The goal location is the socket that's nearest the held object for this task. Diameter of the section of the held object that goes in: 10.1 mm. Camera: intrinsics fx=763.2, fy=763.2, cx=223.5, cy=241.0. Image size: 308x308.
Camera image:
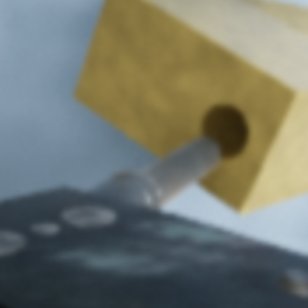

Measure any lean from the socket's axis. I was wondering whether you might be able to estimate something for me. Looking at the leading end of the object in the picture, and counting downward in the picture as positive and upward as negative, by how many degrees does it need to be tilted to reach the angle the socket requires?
+9°

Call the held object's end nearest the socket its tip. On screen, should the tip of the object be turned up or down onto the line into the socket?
down

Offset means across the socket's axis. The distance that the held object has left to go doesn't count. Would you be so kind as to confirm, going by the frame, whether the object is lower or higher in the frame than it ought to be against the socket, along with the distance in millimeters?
Lower, 3.3 mm

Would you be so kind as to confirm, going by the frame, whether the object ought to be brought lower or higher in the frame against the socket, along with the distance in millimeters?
Higher, 3.3 mm

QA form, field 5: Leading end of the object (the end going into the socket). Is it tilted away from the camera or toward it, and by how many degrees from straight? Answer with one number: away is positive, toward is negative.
10°

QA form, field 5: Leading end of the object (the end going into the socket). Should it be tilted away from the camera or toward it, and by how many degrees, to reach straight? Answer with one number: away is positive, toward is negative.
-10°

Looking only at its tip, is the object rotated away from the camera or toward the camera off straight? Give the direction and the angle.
Away from the camera, 10°
